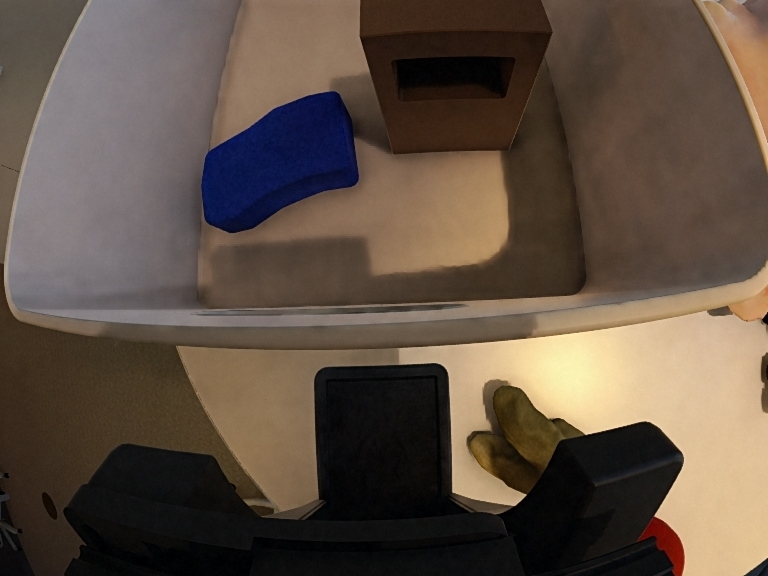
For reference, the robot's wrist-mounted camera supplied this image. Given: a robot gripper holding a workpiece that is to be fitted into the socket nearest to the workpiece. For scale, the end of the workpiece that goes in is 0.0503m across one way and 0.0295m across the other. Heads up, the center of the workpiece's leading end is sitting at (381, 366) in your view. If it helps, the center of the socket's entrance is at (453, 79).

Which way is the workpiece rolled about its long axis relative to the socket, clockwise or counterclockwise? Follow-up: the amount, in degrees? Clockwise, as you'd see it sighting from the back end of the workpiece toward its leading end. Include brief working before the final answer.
Across its leading end, its midline runs from (324, 367) to (438, 363)
Matched to the socket, that would run from (326, 368) to (438, 363)
So it's rolled about 9° clockwise
So: clockwise, 9°
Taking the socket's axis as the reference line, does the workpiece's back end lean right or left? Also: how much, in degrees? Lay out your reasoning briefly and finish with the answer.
Leading end at (381, 366)
50 mm back along its center line: (386, 486)
If it were straight, that would be at (383, 480)
The difference has a component of 4.4 px right
At about 2.41 px/mm, that's 4.4 / 2.41 = 1.8 mm
Its back end leans asin(1.8 / 50) = 2° that way, so its leading end points left
So: right, 2°
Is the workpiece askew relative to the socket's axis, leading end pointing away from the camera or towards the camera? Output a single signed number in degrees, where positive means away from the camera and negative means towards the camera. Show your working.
If it were straight, the workpiece would be seen about 96° from end-on
It's seen about 87° from end-on
Its back end leans 96 - 87 = 9° towards the camera, so its leading end points away from the camera
So: +9
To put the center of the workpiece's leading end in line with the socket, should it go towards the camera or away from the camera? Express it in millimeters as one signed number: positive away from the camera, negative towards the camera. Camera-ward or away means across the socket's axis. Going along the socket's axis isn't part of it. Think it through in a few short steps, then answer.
Leading end at (381, 366), socket at (453, 79)
Gap along the axis ≈ 128.9 mm
Pushed straight in, it lands at (376, 87)
Its miss has a component of 3.7 px away from the camera
Scale that way ≈ 1.21 px/mm
Offset = 3.7 / 1.21 = 3.1 mm
So: -3.1
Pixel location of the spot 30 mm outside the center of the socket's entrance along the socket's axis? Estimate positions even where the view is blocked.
(459, 132)
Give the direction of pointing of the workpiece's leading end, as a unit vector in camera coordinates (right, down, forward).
[-0.04, -0.97, 0.26]
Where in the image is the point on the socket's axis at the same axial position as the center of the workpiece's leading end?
(473, 364)
